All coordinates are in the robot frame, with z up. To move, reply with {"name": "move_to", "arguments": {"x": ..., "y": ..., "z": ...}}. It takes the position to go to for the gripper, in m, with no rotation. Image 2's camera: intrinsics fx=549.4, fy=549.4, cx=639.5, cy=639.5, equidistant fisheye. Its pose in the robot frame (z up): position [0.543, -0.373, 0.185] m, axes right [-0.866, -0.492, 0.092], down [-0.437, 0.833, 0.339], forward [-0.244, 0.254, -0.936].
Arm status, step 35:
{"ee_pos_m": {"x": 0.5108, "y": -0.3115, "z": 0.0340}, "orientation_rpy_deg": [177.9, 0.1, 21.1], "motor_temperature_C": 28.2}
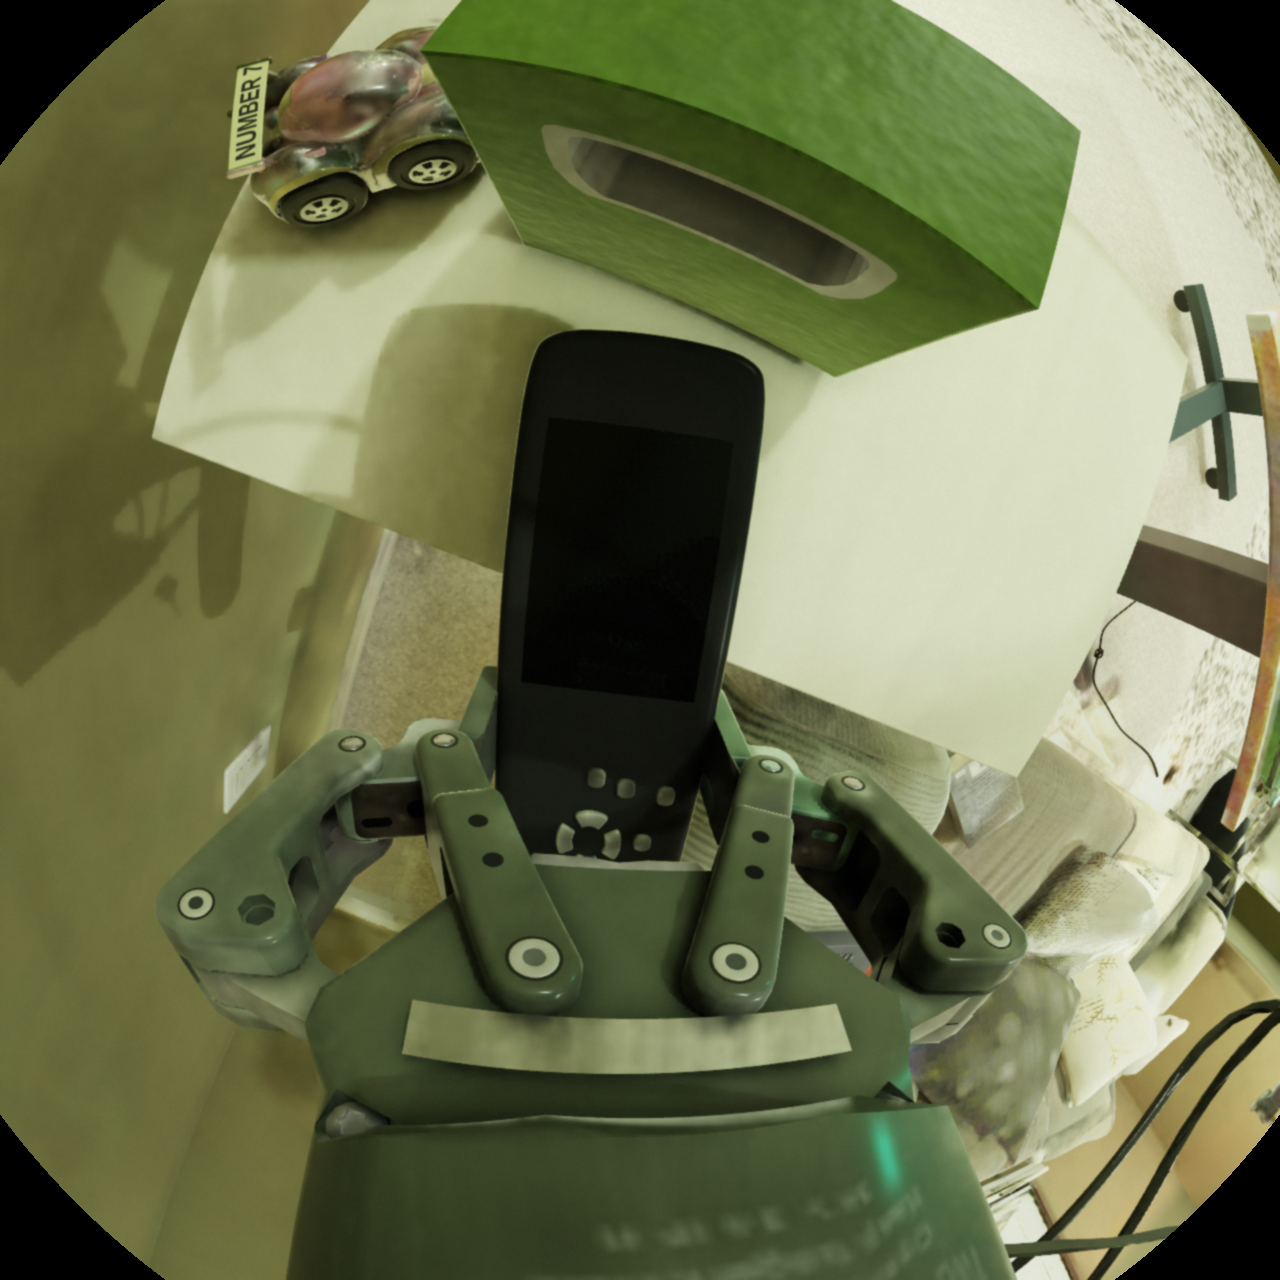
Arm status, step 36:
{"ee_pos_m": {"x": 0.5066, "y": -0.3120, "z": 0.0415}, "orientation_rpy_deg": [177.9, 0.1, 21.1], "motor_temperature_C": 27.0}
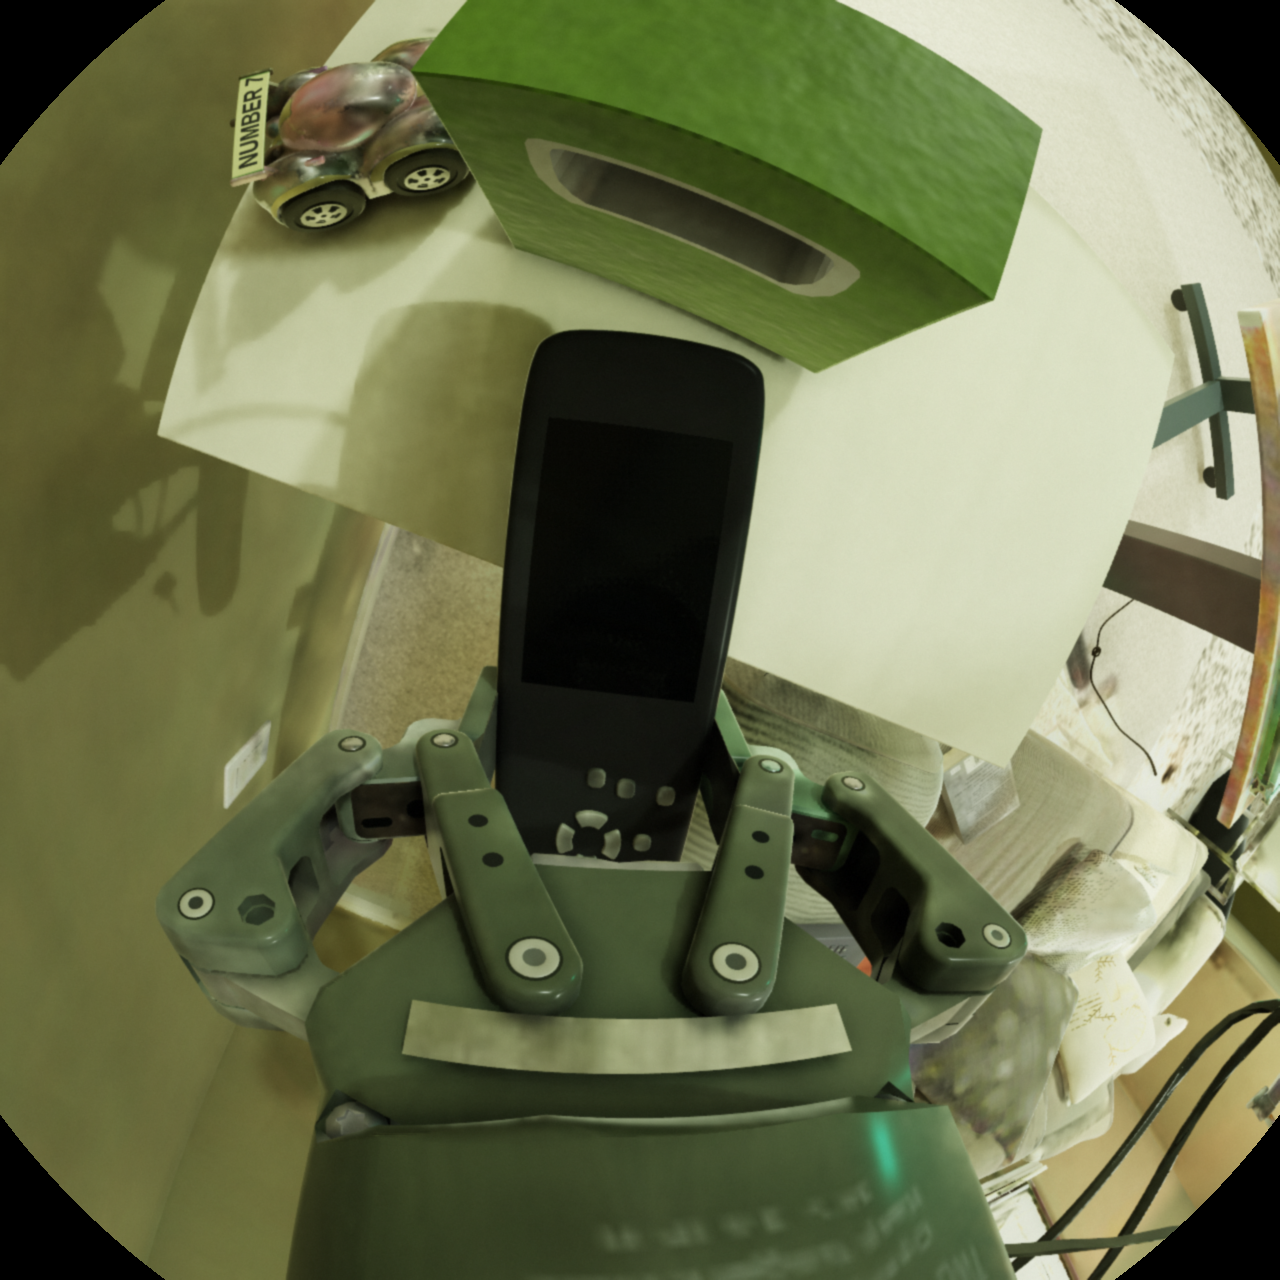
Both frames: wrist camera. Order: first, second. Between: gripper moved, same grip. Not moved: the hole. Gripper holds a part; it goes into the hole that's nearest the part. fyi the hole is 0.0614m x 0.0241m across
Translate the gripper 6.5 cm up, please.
{"name": "move_to", "arguments": {"x": 0.5066, "y": -0.3120, "z": 0.1065}}

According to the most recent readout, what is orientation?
[177.9, 0.1, 21.1]

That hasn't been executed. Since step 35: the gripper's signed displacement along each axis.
{"x": -0.0042, "y": -0.0005, "z": 0.0075}
